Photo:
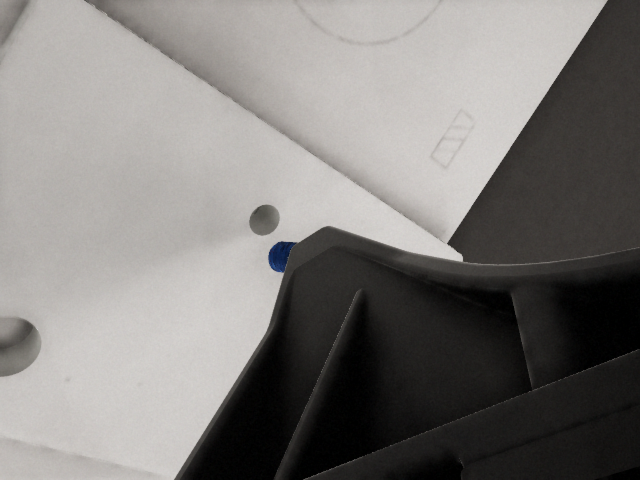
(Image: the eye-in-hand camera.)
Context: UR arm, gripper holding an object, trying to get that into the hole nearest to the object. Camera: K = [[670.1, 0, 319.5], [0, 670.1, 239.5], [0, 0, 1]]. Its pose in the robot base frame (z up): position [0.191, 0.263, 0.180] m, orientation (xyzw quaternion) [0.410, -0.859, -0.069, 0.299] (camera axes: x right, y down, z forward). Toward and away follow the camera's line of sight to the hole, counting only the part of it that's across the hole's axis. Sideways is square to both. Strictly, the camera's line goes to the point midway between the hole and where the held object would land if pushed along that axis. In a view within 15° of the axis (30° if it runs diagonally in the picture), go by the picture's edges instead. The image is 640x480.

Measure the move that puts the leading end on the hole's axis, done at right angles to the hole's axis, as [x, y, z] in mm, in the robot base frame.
[2.4, -4.1, 0.0]
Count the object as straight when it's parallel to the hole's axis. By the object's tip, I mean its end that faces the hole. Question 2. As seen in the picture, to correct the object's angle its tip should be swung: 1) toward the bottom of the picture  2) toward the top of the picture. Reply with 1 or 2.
2
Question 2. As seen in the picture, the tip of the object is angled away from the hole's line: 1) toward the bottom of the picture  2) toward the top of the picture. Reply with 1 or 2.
1
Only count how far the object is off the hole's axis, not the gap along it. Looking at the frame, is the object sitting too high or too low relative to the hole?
Too low
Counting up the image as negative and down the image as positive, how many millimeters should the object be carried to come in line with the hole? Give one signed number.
-4 mm
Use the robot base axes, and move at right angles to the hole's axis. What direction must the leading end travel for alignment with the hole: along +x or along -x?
+x
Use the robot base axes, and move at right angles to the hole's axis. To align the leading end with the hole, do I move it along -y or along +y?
-y
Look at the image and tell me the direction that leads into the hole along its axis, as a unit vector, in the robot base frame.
[0.00, 0.00, -1.00]
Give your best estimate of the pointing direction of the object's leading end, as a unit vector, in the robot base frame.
[-0.12, 0.34, -0.93]
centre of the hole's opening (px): (264, 220)
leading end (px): (280, 256)
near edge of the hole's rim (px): (254, 210)
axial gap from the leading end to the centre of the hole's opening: 15 mm
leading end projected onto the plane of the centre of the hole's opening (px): (258, 235)
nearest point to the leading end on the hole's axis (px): (287, 240)
